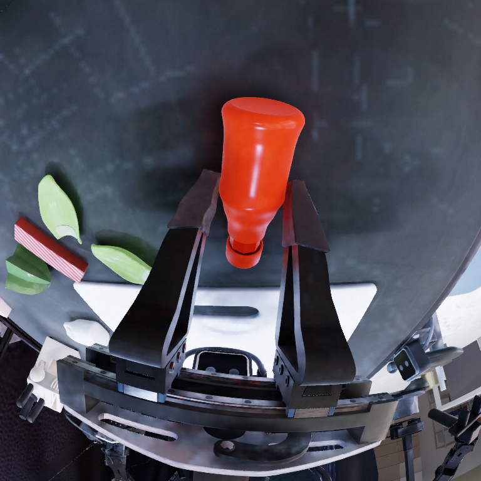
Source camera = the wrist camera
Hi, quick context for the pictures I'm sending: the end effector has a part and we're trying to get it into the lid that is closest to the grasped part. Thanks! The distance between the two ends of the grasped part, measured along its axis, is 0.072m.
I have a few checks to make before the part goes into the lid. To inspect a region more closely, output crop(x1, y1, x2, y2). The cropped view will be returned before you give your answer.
crop(170, 140, 300, 270)
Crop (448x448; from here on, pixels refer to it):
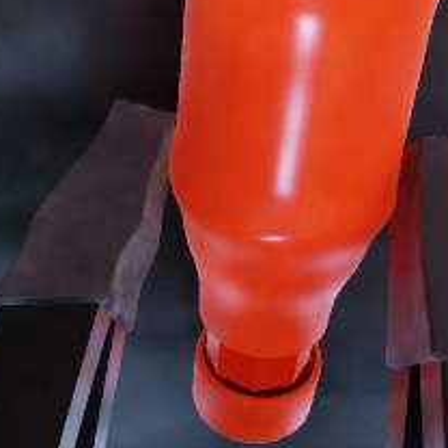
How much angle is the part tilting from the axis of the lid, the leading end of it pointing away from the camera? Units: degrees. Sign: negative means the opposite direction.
-3
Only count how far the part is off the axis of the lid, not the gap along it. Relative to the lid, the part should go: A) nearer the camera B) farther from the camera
B
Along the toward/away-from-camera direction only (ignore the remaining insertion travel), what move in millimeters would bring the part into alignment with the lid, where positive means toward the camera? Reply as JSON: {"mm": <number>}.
{"mm": -3.6}
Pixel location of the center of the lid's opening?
(259, 351)
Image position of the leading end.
(257, 353)
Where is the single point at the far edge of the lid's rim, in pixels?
(266, 312)
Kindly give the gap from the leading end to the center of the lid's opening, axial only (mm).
3.8 mm
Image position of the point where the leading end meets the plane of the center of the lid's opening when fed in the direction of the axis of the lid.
(254, 368)
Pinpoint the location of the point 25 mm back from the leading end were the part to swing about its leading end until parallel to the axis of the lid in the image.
(278, 231)
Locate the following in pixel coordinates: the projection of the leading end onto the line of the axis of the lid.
(262, 335)
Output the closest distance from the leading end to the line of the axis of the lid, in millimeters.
3.6 mm
